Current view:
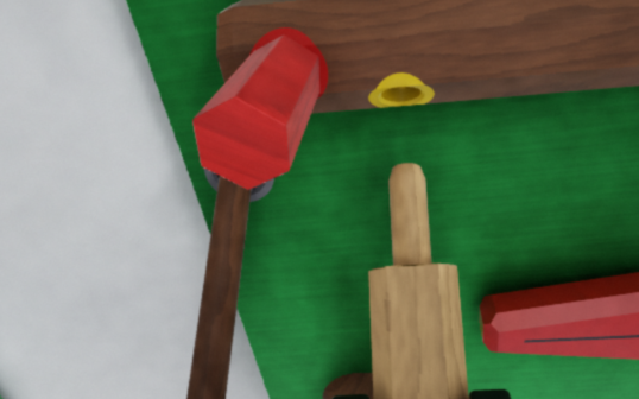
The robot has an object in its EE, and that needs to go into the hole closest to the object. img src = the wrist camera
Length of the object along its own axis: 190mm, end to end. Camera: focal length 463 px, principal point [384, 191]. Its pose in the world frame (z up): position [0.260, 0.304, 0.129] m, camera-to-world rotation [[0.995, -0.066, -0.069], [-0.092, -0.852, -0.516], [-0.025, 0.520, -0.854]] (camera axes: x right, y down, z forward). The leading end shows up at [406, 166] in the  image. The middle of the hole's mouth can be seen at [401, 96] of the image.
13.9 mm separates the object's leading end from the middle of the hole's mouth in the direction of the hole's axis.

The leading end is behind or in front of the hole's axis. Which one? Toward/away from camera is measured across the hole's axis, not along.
behind
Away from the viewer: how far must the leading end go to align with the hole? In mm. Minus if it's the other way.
-6.2
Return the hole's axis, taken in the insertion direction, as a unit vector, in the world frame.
[0.00, 0.73, -0.68]
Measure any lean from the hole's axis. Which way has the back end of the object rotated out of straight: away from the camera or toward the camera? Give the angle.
Toward the camera, 3.7°
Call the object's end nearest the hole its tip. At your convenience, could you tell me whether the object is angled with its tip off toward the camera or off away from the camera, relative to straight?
Away
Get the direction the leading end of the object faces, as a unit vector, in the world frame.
[0.00, 0.69, -0.73]
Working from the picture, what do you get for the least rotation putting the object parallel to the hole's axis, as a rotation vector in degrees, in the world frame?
[4, 0, 0]
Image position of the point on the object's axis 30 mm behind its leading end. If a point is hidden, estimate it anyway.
[415, 307]
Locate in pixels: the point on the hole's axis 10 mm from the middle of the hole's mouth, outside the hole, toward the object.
[404, 141]
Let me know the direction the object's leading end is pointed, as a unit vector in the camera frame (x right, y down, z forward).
[-0.05, -0.96, 0.27]
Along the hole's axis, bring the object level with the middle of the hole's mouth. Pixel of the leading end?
[402, 107]
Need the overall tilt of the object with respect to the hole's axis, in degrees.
3.7°
